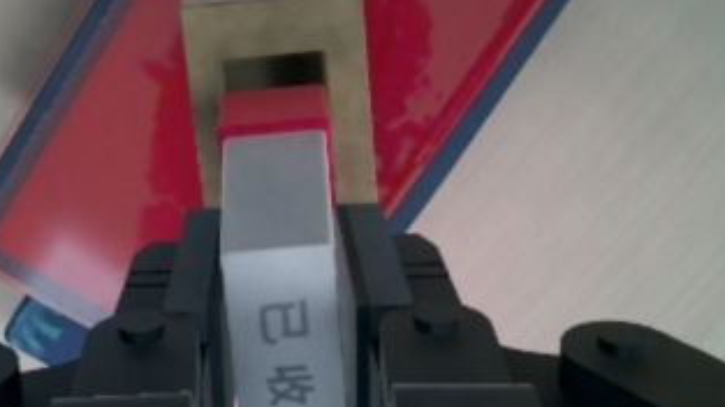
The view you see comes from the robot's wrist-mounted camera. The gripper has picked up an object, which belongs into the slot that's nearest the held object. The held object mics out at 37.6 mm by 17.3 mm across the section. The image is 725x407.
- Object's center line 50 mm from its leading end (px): (287, 322)
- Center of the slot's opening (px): (280, 164)
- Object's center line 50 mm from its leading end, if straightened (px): (288, 311)
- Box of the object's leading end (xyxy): [221, 82, 339, 290]

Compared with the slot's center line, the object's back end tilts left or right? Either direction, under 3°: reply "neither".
neither
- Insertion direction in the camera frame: [-0.02, -0.30, 0.95]
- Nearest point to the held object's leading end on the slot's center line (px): (280, 167)

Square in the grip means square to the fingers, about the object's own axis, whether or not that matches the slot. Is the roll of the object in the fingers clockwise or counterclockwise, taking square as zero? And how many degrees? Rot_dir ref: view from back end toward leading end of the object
Counterclockwise, 4°

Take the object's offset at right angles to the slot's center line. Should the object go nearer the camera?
Yes
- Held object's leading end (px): (282, 190)
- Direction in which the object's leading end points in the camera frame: [-0.02, -0.33, 0.95]
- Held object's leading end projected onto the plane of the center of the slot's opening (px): (282, 187)

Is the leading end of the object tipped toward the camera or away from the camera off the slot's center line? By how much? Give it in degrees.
Toward, 2°

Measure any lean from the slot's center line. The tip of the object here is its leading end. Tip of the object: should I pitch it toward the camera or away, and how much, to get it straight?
Away, 2°
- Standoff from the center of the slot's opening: 1.7 mm
